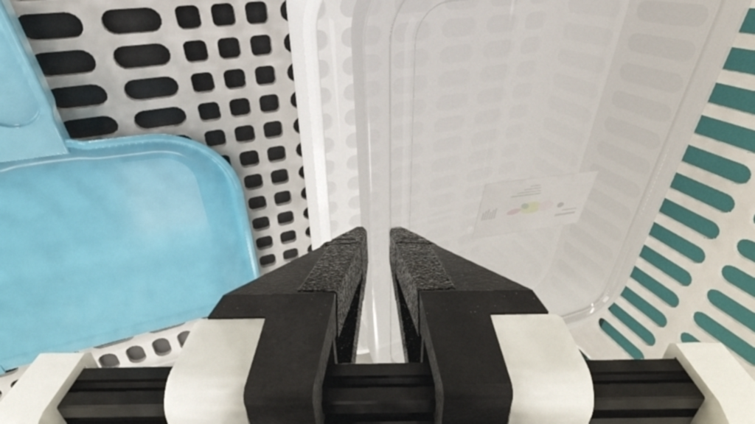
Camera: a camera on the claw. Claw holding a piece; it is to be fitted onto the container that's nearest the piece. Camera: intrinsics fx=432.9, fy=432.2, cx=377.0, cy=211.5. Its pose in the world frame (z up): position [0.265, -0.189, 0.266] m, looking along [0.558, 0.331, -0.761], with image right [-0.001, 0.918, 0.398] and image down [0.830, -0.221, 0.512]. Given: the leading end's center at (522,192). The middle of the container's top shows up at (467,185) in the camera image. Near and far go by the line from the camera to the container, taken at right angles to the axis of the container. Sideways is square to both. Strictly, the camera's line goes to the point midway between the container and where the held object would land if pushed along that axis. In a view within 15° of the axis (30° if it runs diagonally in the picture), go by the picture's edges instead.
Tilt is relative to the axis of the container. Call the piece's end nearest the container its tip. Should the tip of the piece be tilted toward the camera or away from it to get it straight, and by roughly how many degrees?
Toward the camera, 3°
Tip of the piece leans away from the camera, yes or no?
Yes
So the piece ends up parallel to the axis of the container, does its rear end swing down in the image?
No
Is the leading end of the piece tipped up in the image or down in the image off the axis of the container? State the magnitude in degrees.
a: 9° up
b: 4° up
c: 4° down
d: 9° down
b
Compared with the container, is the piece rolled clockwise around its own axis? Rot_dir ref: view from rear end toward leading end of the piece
No
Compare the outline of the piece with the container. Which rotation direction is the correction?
Clockwise
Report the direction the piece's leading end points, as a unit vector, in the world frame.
[-0.02, 0.08, -1.00]
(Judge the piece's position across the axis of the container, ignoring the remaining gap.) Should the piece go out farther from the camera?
No
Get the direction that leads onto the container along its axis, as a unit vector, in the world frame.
[0.00, 0.00, -1.00]
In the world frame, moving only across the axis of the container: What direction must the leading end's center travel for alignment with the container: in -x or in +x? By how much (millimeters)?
+x, 3.2 mm
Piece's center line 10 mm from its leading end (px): (536,204)
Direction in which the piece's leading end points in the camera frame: [-0.32, -0.55, 0.77]
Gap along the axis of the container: 19.5 mm
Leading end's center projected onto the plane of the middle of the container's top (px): (496,172)
